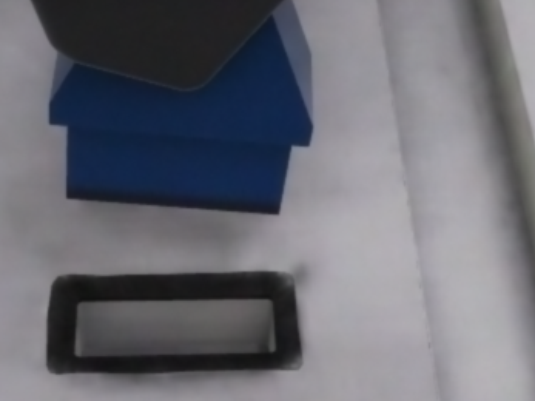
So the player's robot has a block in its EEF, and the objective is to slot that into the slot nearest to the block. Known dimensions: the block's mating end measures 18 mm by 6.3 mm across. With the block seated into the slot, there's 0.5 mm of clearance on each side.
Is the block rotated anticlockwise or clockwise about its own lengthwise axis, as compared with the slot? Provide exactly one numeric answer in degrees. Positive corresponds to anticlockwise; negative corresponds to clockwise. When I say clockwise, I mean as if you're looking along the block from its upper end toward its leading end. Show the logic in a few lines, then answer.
Across its leading end, its midline runs from [69, 171] to [279, 188]
Matched to the slot, that would run from [69, 175] to [278, 184]
So it's rolled about 3° clockwise
Final answer: -3
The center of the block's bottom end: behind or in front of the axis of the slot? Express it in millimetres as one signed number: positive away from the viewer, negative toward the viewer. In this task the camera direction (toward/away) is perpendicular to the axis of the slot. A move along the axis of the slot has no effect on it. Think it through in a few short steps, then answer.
Leading end at [176, 180], slot at [176, 324]
Gap along the axis ≈ 20.3 mm
Pushed straight in, it lands at [176, 320]
Its miss has a component of 4.2 px away from the viewer
Scale that way ≈ 8.21 px/mm
Offset = 4.2 / 8.21 = 0.5 mm
Final answer: 0.5
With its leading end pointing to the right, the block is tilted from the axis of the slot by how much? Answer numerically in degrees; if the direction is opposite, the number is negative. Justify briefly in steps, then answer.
Leading end at [176, 180]
10 mm back along its center line: [184, 97]
If it were straight, that would be at [176, 97]
The difference has a component of 8.3 px to the right
At about 12.42 px/mm, that's 8.3 / 12.42 = 0.7 mm
Its upper end leans asin(0.7 / 10) = 4° that way, so its leading end points to the left
Final answer: -4
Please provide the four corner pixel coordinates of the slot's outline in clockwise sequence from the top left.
[77, 296], [273, 293], [277, 352], [73, 357]
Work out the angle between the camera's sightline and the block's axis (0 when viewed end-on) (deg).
43
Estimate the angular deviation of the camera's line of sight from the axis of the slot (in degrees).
37
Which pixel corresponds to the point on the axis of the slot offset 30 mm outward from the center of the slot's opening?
[176, 104]
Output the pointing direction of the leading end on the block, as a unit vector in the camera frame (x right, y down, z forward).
[-0.20, 0.67, 0.71]
